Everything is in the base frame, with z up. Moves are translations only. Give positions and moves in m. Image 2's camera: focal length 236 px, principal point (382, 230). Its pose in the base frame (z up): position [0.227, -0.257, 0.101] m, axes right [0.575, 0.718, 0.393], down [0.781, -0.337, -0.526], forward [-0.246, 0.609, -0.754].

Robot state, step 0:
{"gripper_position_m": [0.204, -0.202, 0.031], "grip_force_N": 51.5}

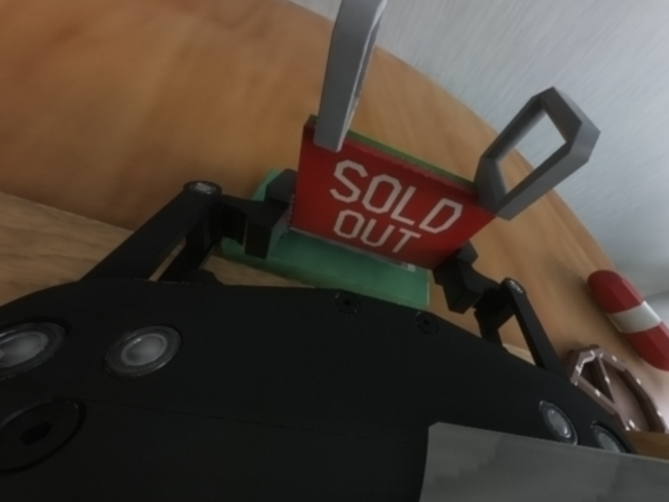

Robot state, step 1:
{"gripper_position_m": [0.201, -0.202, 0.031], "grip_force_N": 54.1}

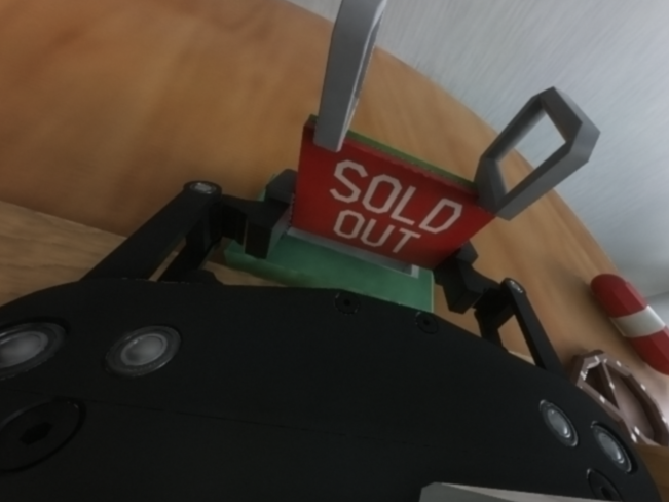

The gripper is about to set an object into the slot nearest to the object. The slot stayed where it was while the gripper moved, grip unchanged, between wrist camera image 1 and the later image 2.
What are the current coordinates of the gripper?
[0.201, -0.202, 0.031]

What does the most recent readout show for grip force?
54.1 N

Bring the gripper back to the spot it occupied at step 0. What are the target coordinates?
[0.204, -0.202, 0.031]

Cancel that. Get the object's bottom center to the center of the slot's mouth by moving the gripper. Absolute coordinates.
[0.197, -0.204, 0.023]

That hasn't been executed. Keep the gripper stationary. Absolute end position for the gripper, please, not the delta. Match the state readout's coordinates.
[0.201, -0.202, 0.031]
